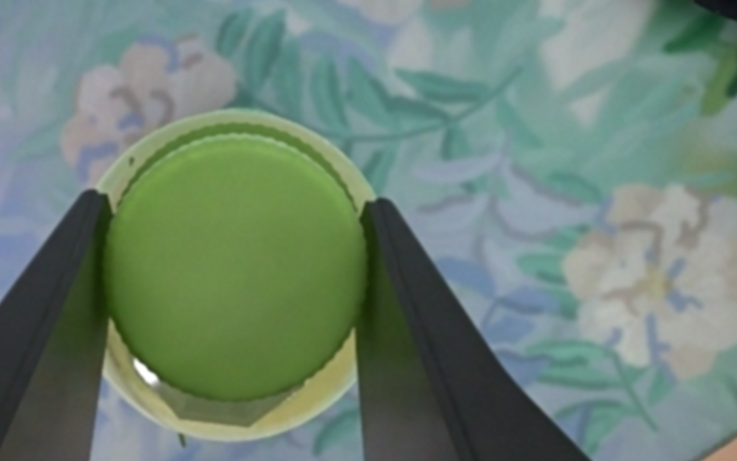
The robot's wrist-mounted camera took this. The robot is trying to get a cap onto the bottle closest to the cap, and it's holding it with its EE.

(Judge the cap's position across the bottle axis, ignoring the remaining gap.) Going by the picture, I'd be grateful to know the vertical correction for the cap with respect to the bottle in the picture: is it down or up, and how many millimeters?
Down, 15 mm
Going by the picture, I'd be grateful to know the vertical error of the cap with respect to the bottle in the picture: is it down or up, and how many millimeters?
Up, 15 mm
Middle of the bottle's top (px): [223, 341]
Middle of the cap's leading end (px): [234, 251]
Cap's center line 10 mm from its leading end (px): [234, 264]
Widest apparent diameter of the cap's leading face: 254 px
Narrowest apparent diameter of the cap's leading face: 250 px
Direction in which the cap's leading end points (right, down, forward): [0.05, -0.18, 0.98]
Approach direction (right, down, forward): [0.06, -0.17, 0.98]
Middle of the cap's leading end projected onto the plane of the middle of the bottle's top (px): [235, 239]
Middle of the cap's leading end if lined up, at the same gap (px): [221, 362]
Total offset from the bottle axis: 15 mm
